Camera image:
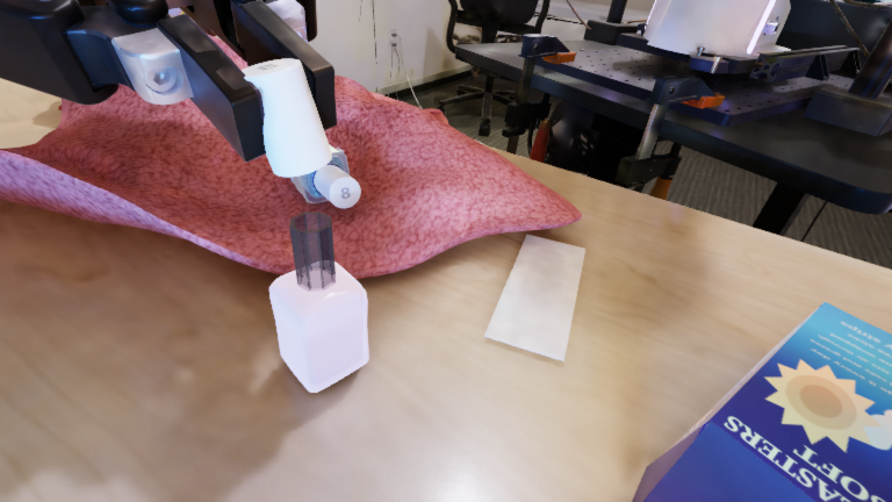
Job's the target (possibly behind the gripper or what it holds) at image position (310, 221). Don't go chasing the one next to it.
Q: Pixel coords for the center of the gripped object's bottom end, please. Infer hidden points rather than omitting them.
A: (303, 163)
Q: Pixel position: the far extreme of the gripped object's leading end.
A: (302, 152)
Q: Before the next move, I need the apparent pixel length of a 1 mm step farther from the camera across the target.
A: 1.6
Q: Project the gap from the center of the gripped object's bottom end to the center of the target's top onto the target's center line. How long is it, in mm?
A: 19 mm
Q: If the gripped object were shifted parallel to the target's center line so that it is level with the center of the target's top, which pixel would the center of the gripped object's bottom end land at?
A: (309, 217)
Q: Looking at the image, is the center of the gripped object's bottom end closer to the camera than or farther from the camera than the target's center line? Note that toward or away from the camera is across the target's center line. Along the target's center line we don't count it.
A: farther
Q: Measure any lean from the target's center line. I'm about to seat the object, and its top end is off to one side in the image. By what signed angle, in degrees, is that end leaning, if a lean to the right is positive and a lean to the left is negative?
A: -13°
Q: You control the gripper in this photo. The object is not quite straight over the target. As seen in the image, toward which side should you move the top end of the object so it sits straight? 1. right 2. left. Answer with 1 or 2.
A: 1
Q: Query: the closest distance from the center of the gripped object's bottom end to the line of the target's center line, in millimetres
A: 3
